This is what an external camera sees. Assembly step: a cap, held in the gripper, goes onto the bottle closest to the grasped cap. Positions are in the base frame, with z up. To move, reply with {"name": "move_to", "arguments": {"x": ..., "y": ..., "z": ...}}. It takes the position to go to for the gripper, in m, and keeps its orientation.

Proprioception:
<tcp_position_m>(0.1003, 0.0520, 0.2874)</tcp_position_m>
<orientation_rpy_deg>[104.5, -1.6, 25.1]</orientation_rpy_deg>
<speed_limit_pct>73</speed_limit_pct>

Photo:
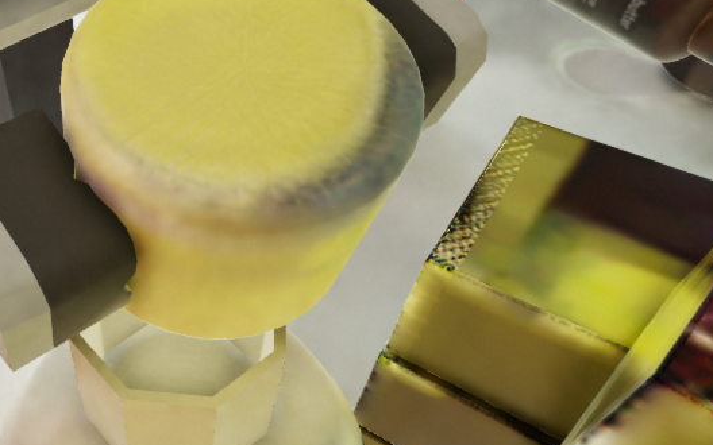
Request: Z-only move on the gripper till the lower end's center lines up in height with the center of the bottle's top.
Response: {"name": "move_to", "arguments": {"x": 0.1003, "y": 0.0520, "z": 0.2793}}
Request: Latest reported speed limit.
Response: 73%
